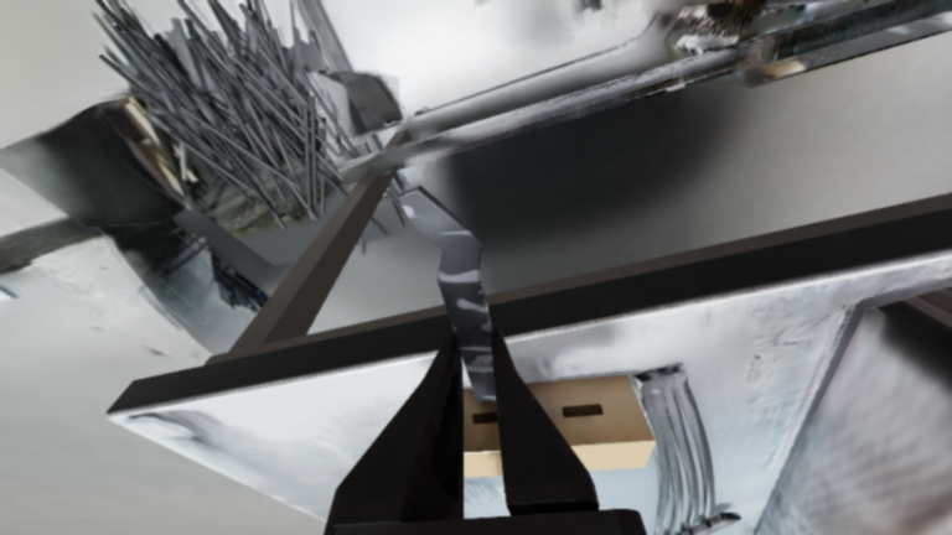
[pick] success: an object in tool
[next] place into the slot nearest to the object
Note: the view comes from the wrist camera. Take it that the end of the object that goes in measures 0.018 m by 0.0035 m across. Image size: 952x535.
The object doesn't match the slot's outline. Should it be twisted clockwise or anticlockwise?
anticlockwise
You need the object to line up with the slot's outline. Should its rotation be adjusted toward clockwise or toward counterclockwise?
It should be adjusted toward counterclockwise.
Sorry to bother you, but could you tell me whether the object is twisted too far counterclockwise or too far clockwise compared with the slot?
Clockwise
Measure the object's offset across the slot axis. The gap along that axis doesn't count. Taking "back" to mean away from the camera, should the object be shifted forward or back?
forward
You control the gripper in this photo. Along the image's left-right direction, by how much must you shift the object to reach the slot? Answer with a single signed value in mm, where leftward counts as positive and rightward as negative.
+3.1 mm
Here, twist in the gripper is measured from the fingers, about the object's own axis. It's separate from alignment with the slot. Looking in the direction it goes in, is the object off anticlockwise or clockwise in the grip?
clockwise
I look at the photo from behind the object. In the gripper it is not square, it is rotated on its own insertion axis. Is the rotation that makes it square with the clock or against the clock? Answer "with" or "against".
against
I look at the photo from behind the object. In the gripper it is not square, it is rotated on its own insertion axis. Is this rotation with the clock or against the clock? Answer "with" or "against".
with
